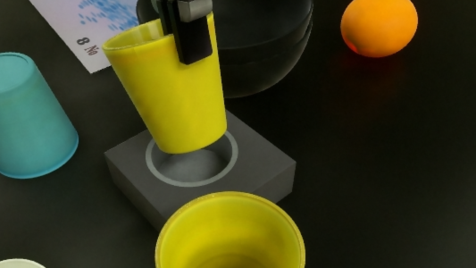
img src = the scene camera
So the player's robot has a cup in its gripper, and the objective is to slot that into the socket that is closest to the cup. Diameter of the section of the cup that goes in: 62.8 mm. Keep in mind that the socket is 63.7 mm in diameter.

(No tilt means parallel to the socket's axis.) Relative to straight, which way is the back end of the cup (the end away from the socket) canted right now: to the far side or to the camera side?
Far side

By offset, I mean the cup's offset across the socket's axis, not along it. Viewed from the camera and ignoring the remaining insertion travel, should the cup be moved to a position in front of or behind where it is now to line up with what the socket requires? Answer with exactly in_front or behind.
in_front

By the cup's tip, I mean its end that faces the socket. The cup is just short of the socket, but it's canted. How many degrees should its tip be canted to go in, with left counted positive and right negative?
+11°

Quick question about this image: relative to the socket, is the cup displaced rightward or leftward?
It's displaced rightward.

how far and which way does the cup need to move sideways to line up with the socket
2.3 mm left

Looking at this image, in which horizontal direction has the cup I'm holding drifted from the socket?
To the right.
